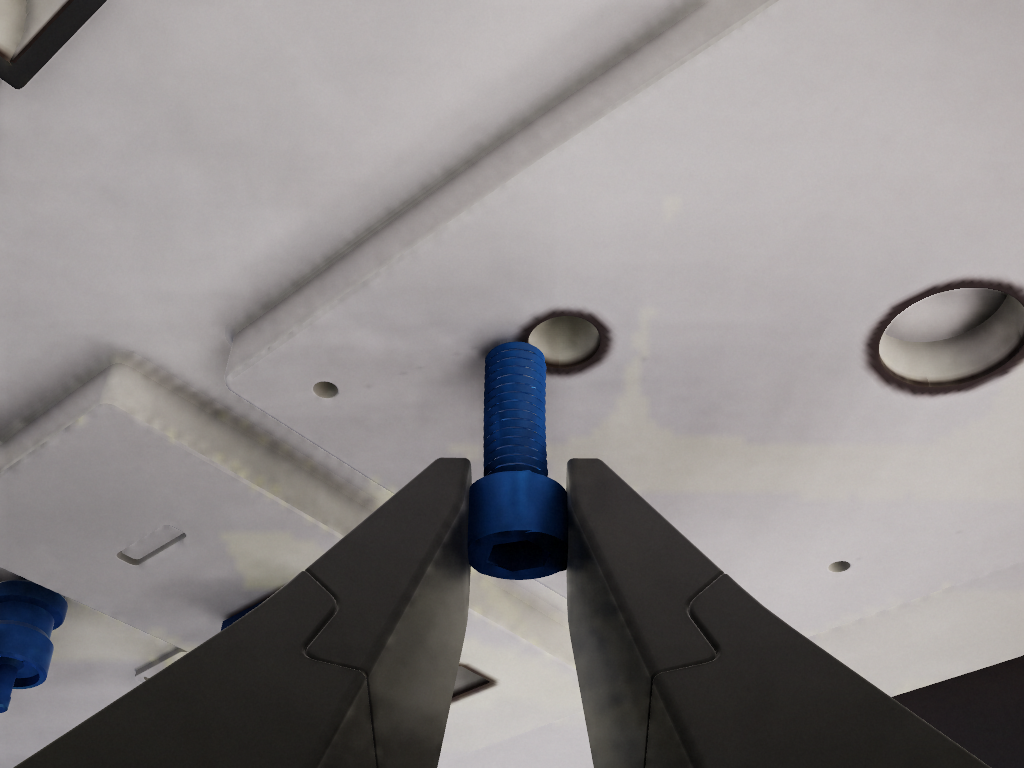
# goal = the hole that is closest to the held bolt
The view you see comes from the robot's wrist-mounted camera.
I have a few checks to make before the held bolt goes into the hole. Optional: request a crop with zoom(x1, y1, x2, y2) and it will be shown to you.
zoom(360, 270, 730, 640)
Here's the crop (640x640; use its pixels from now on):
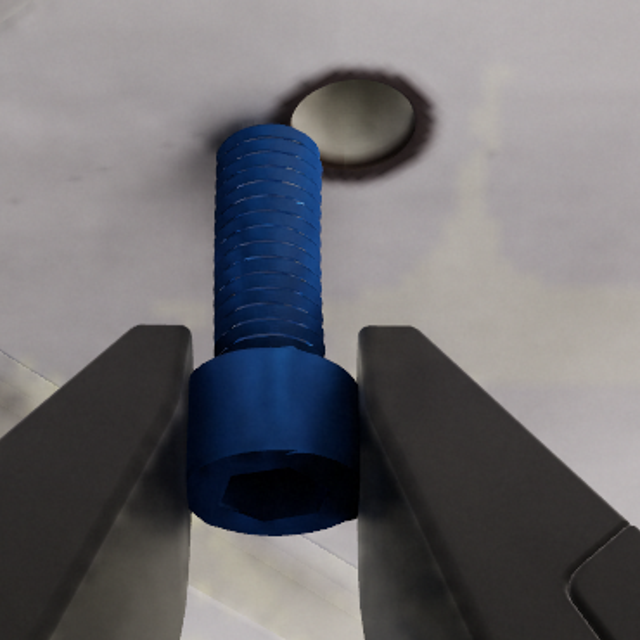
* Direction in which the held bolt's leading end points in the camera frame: [-0.01, -0.81, 0.58]
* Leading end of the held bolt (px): (269, 156)
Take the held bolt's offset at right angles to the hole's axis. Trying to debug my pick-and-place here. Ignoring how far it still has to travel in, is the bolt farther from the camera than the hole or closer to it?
Farther
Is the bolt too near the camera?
No
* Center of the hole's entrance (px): (352, 126)
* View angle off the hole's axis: 47°
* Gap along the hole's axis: 1.2 mm
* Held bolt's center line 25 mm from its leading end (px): (272, 457)
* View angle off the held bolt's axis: 53°
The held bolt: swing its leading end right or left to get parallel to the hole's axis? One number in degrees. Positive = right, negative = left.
1
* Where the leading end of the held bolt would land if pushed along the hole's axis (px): (269, 144)
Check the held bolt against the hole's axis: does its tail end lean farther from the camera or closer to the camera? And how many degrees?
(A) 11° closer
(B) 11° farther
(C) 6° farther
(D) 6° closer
C
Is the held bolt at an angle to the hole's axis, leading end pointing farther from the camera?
No
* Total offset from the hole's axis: 6.4 mm
